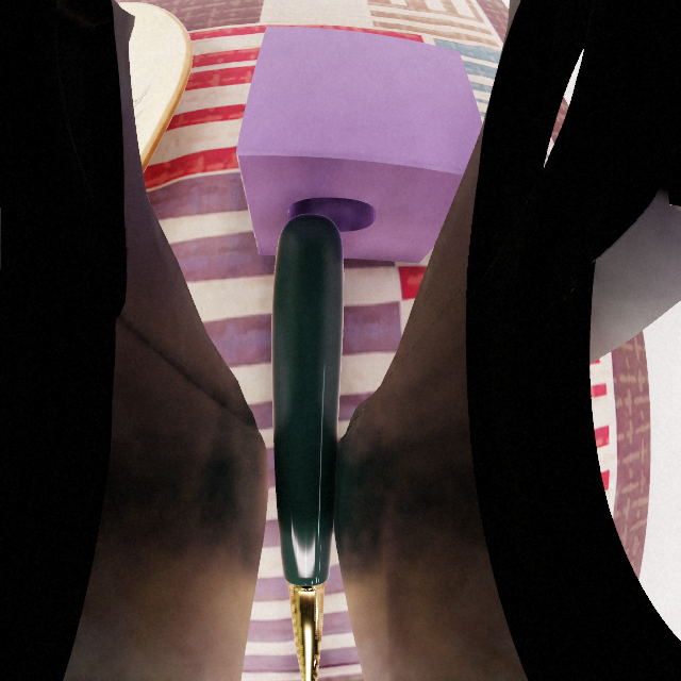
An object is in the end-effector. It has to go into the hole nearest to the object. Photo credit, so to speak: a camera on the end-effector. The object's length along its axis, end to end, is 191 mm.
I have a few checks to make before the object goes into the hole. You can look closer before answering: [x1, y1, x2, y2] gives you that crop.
[180, 160, 450, 430]
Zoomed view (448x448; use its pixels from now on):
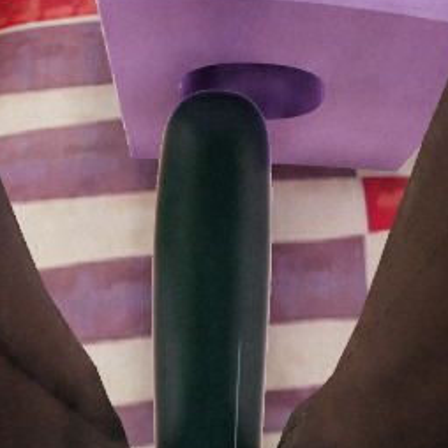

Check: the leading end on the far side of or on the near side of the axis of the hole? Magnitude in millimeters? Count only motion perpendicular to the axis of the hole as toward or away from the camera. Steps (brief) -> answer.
Leading end at (218, 95), hole at (252, 93)
Gap along the axis ≈ 0.3 mm
Pushed straight in, it lands at (218, 94)
Its miss has a component of 1.3 px to the far side
Scale that way ≈ 3.33 px/mm
Offset = 1.3 / 3.33 = 0.4 mm
=> Far side, 0.4 mm

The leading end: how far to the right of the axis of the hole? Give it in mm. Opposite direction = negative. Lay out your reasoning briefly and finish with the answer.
Leading end at (218, 95), hole at (252, 93)
Gap along the axis ≈ 0.3 mm
Pushed straight in, it lands at (218, 94)
Its miss has a component of 33.8 px left
Scale that way ≈ 6.96 px/mm
Offset = 33.8 / 6.96 = 4.9 mm
=> -4.9
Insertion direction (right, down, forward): [0.00, -0.99, 0.16]
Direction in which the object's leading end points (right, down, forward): [0.01, -0.99, 0.16]
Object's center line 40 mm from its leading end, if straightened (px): (210, 379)
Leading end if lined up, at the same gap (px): (252, 95)
